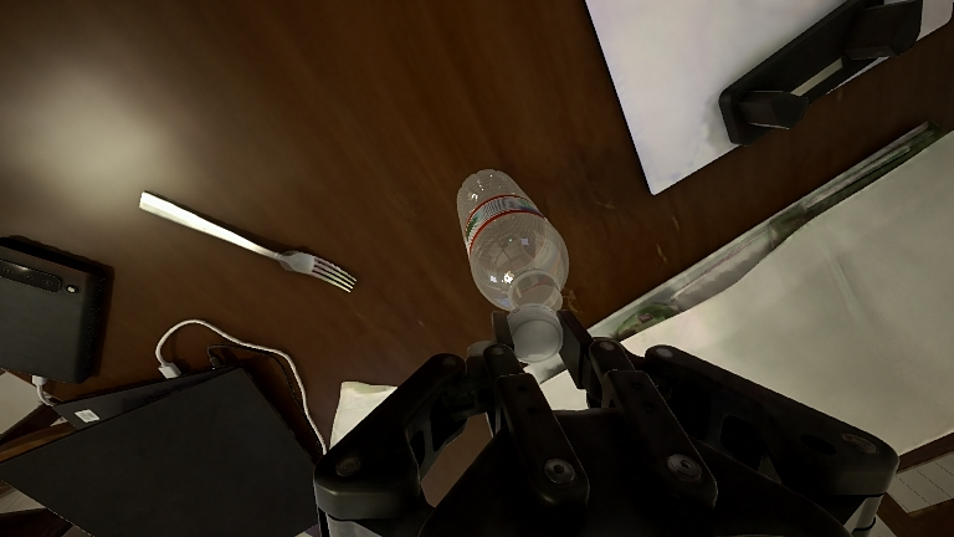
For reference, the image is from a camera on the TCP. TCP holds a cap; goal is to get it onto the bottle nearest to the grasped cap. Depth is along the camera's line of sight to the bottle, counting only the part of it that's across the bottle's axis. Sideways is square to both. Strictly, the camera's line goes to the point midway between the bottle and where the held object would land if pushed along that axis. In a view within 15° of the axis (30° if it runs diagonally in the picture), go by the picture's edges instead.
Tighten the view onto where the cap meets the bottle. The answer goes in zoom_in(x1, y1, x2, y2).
zoom_in(480, 270, 610, 400)
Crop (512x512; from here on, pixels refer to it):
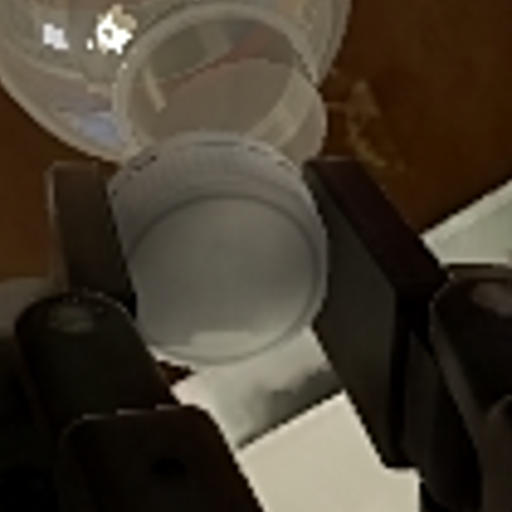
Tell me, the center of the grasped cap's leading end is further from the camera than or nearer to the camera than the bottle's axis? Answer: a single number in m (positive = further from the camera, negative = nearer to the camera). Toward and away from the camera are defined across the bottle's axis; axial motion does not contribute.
+0.0030
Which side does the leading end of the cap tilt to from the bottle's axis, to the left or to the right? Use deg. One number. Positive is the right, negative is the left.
+1.8
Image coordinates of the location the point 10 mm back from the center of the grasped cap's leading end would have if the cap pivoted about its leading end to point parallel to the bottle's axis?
(224, 280)
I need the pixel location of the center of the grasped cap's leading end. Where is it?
(202, 229)
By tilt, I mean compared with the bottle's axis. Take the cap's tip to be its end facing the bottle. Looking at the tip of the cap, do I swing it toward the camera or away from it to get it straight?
Toward
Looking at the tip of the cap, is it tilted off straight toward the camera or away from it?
Away
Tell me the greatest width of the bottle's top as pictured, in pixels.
185 px
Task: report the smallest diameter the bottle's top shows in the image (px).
145 px
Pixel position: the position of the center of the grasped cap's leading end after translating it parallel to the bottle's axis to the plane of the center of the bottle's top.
(182, 180)
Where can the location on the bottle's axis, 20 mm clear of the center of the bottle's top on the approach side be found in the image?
(285, 232)
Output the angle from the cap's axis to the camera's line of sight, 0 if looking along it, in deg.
33.0 deg
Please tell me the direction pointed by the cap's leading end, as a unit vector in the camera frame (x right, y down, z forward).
[-0.03, -0.36, 0.93]
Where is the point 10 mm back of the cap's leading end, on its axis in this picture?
(217, 272)
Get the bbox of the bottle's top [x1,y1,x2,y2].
[147, 59, 326, 211]
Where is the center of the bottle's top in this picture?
(237, 137)
